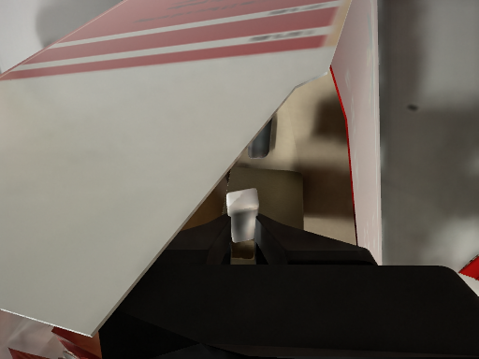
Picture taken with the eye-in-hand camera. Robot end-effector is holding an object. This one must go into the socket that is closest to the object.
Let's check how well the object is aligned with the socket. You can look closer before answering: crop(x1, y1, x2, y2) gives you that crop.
crop(180, 160, 310, 290)
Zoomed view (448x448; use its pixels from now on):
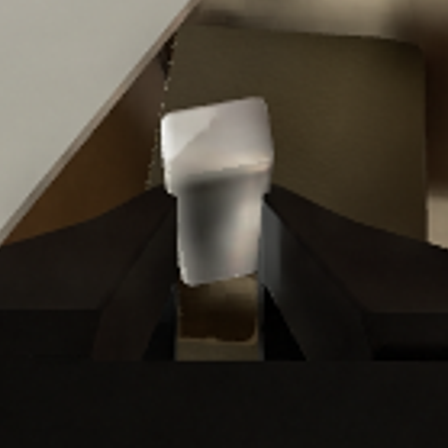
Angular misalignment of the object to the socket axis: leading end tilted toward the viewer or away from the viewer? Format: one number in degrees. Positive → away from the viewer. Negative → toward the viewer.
6.7
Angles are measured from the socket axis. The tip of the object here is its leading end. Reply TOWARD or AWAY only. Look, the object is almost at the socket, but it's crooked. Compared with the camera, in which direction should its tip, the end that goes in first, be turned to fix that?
TOWARD
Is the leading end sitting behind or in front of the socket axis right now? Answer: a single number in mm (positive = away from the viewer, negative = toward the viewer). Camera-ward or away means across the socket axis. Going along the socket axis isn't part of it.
-3.3
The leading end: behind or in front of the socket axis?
In front
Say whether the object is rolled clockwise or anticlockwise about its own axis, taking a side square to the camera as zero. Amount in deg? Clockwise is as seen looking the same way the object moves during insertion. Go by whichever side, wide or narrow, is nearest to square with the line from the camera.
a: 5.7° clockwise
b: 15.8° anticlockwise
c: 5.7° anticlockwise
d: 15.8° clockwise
c
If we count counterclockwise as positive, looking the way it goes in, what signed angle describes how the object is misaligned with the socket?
12.2°
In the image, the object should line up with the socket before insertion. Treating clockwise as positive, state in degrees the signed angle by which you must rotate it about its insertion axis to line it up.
+12.2°
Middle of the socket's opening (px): (214,307)
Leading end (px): (214,254)
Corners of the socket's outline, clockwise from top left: (175,272), (260,279), (254,343), (165,335)
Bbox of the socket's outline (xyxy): [165, 272, 260, 343]
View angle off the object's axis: 29.9°
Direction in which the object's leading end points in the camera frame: [0.01, 0.62, 0.78]
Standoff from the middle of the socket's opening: 16.9 mm
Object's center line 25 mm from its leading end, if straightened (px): (211,123)
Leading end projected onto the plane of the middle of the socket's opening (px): (215,327)
